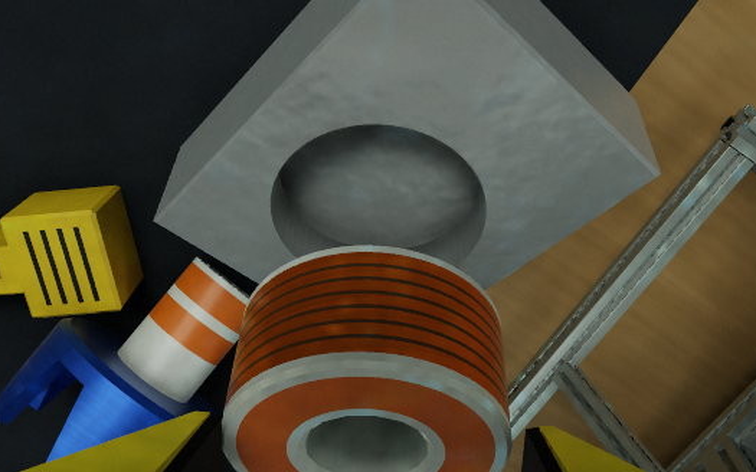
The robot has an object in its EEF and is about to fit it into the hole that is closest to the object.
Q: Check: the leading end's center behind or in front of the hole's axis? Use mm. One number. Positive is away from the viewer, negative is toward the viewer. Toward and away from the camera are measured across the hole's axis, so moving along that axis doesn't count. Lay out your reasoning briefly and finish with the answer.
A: Leading end at (372, 334), hole at (378, 215)
Gap along the axis ≈ 44.1 mm
Pushed straight in, it lands at (382, 175)
Its miss has a component of 39.6 px toward the viewer
Scale that way ≈ 3.58 px/mm
Offset = 39.6 / 3.58 = 11.1 mm
So: -11.1
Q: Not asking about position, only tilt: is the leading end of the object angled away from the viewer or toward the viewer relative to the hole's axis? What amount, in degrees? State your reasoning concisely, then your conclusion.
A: If it were straight, the object would be seen about 50° from end-on
It's seen about 50° from end-on
Its rear end leans 50 - 50 = 0°
So: 0°
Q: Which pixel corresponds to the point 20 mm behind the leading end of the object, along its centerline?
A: (367, 434)
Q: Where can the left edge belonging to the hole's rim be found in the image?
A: (270, 208)
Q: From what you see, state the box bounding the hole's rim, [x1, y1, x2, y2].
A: [270, 124, 486, 289]
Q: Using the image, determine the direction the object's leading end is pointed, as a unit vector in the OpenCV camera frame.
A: [0.02, -0.73, 0.69]
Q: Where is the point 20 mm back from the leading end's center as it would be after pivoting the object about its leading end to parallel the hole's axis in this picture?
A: (366, 434)
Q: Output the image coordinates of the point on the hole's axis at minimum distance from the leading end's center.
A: (368, 373)
